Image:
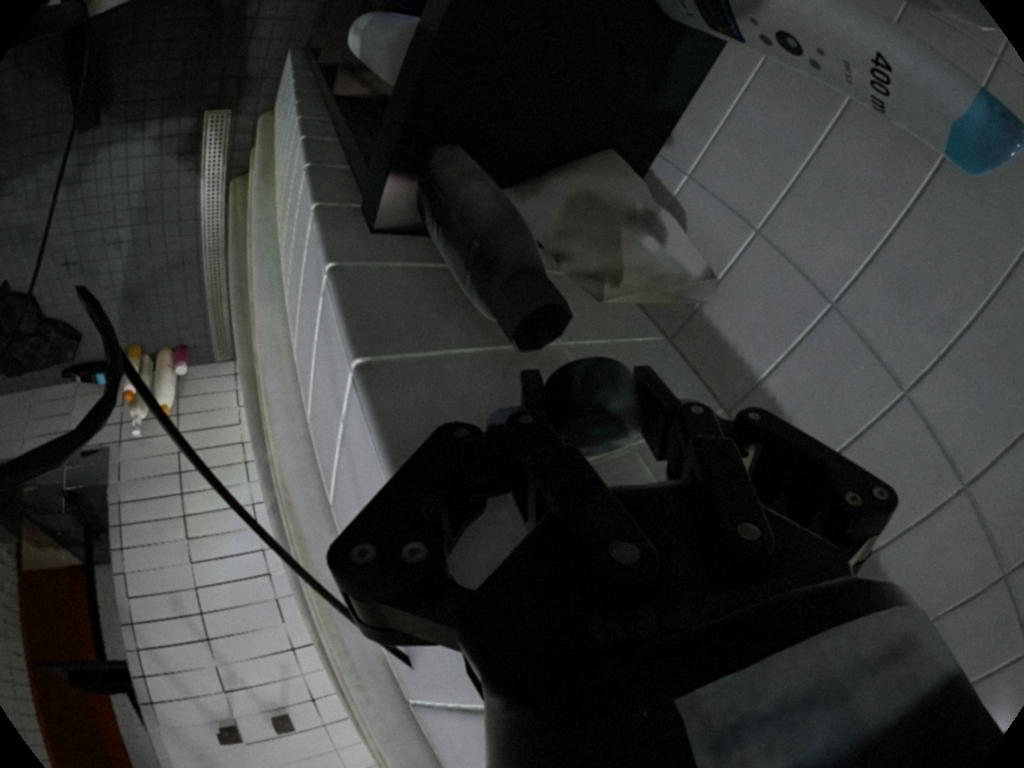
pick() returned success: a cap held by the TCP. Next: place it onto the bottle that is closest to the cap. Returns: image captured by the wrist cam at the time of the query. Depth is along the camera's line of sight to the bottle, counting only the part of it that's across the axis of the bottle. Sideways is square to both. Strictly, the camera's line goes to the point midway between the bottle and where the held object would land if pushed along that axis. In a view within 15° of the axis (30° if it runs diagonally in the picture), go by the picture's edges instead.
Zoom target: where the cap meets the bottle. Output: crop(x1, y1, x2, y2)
crop(510, 240, 720, 450)
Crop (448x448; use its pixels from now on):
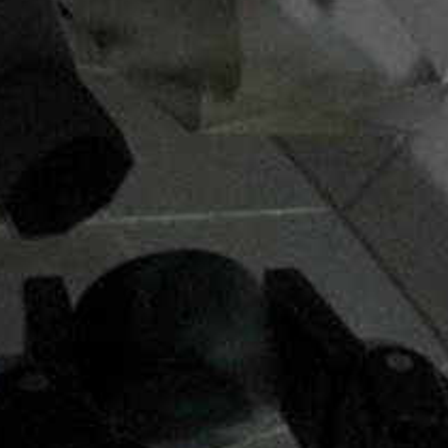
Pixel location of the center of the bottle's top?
(69, 187)
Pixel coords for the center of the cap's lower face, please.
(166, 306)
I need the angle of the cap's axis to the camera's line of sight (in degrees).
55.9°
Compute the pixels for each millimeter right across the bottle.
5.0
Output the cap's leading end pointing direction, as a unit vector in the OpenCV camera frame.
[-0.05, -0.81, 0.58]
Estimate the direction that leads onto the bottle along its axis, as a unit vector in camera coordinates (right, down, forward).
[-0.45, -0.76, 0.47]
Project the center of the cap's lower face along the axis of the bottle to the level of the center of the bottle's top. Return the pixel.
(79, 182)
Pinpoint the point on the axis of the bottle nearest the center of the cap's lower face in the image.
(155, 311)
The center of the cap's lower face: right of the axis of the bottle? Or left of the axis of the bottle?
Right
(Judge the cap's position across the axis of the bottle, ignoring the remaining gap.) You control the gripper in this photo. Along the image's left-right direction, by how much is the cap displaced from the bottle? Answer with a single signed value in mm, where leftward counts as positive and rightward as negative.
-2 mm
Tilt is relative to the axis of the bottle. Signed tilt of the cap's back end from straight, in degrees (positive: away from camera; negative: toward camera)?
-13.8°
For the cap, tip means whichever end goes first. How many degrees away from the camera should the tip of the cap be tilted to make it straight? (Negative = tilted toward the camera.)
-13.8°
